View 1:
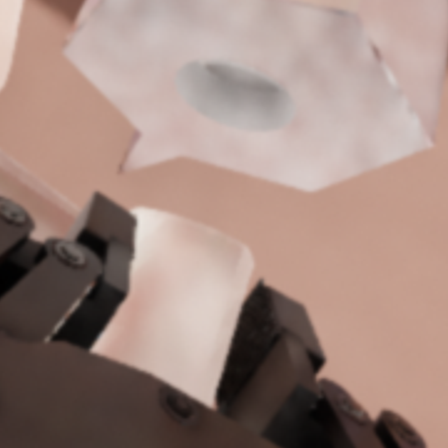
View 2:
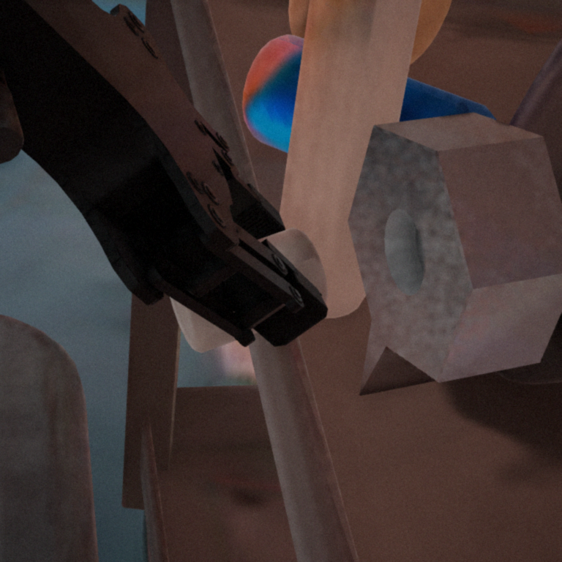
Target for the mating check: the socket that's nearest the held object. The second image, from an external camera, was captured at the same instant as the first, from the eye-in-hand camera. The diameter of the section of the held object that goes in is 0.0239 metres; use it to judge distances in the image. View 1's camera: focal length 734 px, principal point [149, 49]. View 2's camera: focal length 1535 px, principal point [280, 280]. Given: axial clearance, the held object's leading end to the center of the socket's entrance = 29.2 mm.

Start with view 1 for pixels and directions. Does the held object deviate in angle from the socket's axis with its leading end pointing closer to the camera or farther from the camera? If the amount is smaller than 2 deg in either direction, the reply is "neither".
Closer
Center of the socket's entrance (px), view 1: [233, 97]
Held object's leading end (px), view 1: [191, 231]
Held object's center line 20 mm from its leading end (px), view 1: [153, 345]
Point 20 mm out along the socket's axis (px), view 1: [203, 185]
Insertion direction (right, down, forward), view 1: [0.34, -0.78, 0.52]
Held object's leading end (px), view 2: [310, 267]
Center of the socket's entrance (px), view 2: [404, 252]
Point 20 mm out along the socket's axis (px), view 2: [340, 262]
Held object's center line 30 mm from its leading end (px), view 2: [211, 302]
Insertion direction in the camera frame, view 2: [0.92, -0.15, 0.36]
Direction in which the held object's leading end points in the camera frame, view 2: [0.91, -0.32, 0.27]
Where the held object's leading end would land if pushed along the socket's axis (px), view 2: [404, 251]
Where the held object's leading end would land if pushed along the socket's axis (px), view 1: [236, 97]
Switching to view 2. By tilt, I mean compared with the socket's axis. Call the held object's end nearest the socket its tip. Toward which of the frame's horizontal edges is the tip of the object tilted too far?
Toward the top edge
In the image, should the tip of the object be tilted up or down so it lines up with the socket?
down
